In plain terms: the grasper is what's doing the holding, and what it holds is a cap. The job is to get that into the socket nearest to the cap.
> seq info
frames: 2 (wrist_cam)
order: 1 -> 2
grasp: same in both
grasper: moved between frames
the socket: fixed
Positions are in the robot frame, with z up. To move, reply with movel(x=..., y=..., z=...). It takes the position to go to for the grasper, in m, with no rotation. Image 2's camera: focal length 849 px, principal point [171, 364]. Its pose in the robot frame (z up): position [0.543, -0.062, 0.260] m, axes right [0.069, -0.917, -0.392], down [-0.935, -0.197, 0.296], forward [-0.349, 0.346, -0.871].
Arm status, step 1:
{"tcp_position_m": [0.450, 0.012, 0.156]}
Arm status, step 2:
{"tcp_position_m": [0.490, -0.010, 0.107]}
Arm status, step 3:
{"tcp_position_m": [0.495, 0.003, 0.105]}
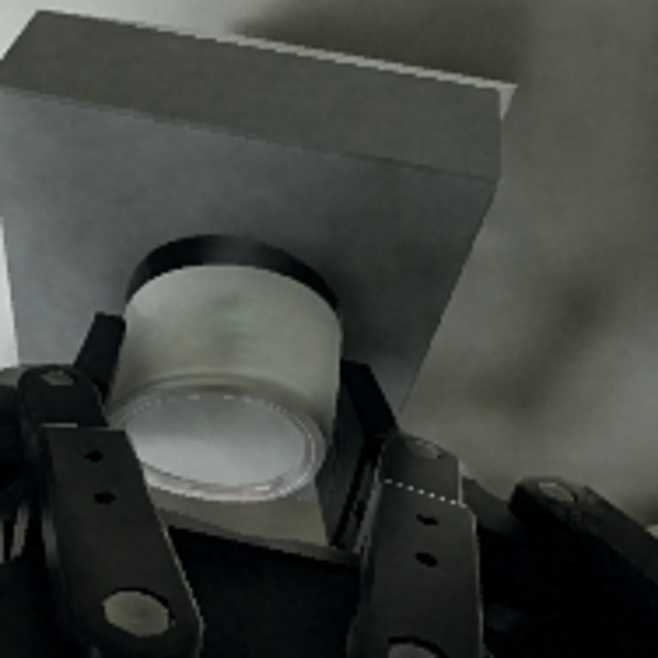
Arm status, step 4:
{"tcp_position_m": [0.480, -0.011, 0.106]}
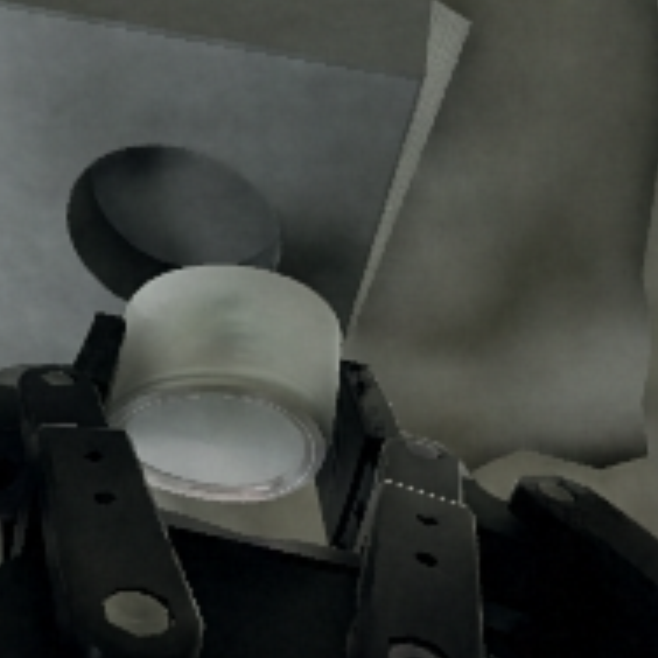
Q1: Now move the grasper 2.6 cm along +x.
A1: movel(x=0.506, y=-0.011, z=0.106)
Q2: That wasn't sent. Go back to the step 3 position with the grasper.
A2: movel(x=0.495, y=0.003, z=0.105)
